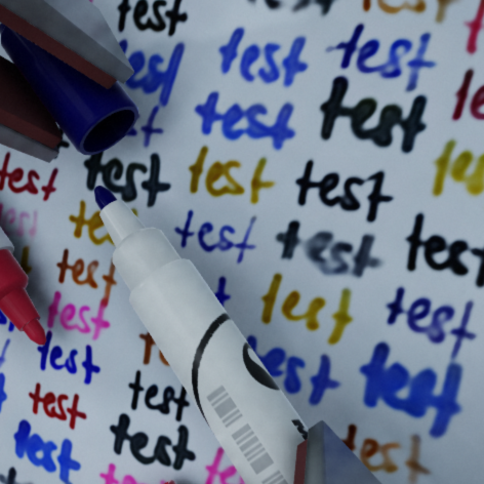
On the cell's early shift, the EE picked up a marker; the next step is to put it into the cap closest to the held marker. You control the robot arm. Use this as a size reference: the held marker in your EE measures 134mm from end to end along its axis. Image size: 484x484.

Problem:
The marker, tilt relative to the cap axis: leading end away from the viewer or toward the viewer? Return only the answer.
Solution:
Away
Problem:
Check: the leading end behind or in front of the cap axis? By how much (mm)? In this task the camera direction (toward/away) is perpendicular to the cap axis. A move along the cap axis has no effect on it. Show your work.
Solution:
Leading end at (96, 186), cap at (109, 131)
Gap along the axis ≈ 6.0 mm
Pushed straight in, it lands at (81, 166)
Its miss has a component of 11.3 px away from the viewer
Scale that way ≈ 1.79 px/mm
Offset = 11.3 / 1.79 = 6.3 mm
Final answer: Behind, 6.3 mm
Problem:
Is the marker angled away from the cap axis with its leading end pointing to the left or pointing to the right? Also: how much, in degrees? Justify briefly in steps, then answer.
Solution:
Leading end at (96, 186)
50 mm back along its center line: (220, 370)
If it were straight, that would be at (229, 366)
The difference has a component of 9.4 px to the left
At about 4.82 px/mm, that's 9.4 / 4.82 = 2.0 mm
Its rear end leans asin(2.0 / 50) = 2° that way, so its leading end points to the right
Final answer: Right, 2 degrees
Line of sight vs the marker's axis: 64 degrees
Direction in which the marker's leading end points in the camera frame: [-0.54, -0.78, 0.30]
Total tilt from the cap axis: 6 degrees
